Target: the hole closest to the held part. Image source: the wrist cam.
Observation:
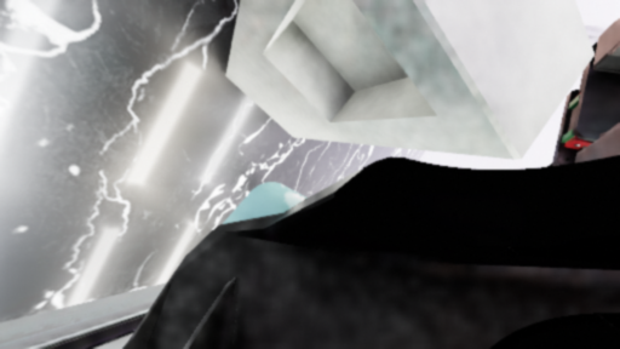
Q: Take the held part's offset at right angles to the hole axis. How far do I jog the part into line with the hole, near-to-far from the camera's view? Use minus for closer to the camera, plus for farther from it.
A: -15.3 mm
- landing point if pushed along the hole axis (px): (376, 146)
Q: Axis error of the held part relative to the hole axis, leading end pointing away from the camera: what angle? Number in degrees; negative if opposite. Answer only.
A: 5
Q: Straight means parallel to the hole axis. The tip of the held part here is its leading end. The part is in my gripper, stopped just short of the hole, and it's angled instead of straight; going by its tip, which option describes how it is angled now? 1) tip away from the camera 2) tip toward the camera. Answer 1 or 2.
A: 1
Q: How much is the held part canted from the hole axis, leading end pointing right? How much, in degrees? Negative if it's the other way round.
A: 1
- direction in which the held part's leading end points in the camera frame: [0.63, -0.75, 0.18]
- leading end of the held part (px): (324, 212)
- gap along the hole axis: 23.8 mm
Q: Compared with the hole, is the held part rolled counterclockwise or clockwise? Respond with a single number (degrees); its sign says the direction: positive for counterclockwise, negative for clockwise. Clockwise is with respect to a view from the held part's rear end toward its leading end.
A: -2
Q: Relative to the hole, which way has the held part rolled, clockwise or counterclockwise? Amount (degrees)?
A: 2 degrees clockwise
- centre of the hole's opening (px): (327, 76)
